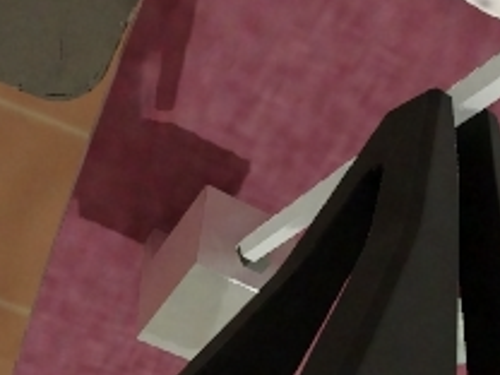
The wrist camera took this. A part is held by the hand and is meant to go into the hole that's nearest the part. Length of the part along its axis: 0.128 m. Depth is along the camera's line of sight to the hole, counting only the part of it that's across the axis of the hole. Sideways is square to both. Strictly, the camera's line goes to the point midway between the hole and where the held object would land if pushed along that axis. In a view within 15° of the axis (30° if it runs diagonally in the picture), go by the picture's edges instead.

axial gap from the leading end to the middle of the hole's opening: 8 mm
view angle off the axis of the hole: 51.1 degrees
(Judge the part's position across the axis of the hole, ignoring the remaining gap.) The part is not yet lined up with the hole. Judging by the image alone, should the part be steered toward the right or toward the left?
Toward the right
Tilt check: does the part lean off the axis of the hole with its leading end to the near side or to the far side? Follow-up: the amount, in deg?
far side, 17.0 degrees
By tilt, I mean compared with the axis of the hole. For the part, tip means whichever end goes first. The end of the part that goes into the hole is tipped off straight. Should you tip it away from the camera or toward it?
toward
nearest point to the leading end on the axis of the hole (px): [270, 236]
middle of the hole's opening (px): [253, 255]
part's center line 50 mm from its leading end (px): [383, 155]
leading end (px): [251, 248]
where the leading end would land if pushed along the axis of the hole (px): [234, 268]
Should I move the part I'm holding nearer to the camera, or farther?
I should move it farther.
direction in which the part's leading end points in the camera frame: [-0.51, 0.31, 0.80]
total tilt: 18.8 degrees
